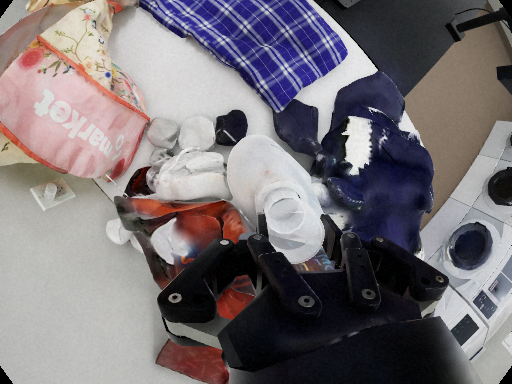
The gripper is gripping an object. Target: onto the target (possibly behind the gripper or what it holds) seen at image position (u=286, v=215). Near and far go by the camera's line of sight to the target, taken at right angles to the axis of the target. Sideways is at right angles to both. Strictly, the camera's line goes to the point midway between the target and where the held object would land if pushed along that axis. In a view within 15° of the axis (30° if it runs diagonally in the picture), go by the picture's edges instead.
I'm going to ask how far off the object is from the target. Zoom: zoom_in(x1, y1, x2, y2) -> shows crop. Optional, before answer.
zoom_in(220, 180, 330, 290)
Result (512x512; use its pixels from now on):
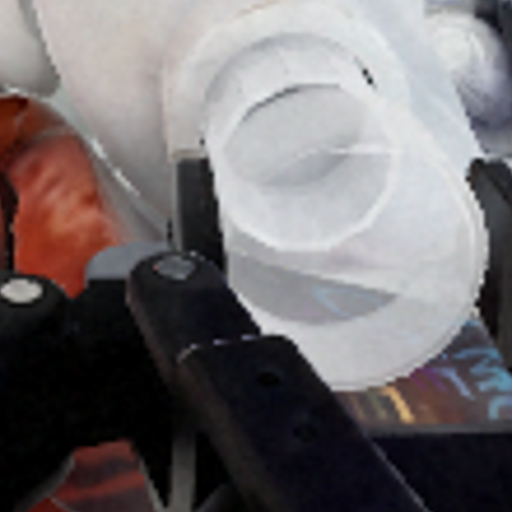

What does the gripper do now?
Tilt the object's rear end 4° away from the camera, pivoting on its leading end. Move the object 3.6 mm away from the camera. Then slide it straight on.

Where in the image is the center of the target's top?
(308, 165)

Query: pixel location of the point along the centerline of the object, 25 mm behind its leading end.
(354, 269)

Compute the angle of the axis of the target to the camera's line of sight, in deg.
24°

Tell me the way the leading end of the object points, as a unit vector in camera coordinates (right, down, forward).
[-0.01, -0.20, 0.98]

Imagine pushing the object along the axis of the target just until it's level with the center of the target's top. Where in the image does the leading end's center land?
(302, 151)

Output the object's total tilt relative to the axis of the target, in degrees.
5°
